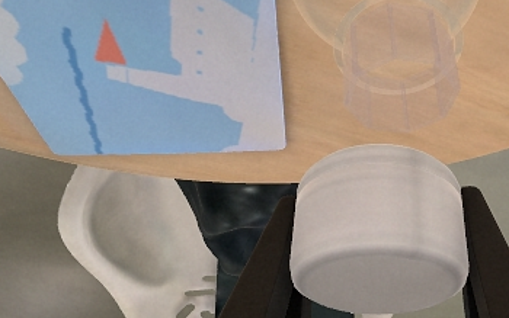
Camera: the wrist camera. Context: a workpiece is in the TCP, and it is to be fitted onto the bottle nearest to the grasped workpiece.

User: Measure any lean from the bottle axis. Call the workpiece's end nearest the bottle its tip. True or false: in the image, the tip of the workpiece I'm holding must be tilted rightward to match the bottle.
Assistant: False
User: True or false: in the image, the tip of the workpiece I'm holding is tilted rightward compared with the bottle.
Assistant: True
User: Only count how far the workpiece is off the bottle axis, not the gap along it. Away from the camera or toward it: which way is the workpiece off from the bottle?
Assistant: toward
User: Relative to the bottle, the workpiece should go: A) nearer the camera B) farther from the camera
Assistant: B
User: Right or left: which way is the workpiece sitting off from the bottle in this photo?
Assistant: left
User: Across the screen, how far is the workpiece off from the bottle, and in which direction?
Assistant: 7 mm to the left
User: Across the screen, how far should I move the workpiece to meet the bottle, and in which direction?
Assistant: 7 mm to the right
